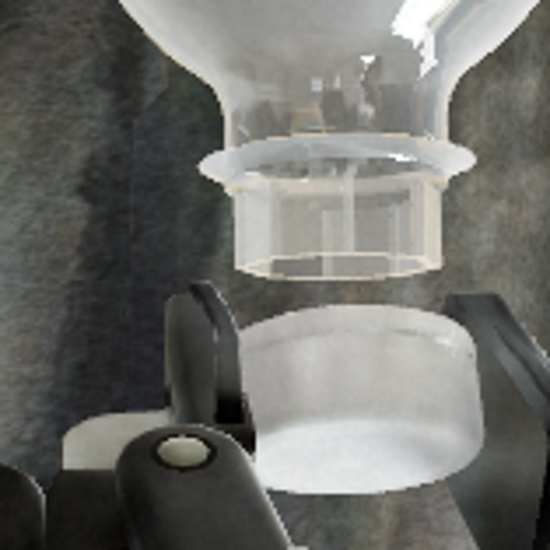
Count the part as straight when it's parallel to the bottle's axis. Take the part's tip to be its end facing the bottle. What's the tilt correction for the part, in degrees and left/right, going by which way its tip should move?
2.9° right
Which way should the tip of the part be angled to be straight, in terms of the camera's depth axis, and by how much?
Toward the camera, 17.4°
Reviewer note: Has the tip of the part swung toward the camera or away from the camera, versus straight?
The tip has swung 17.4° away from the camera.
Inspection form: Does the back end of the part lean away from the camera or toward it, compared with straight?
The back end leans 17.4° toward the camera.
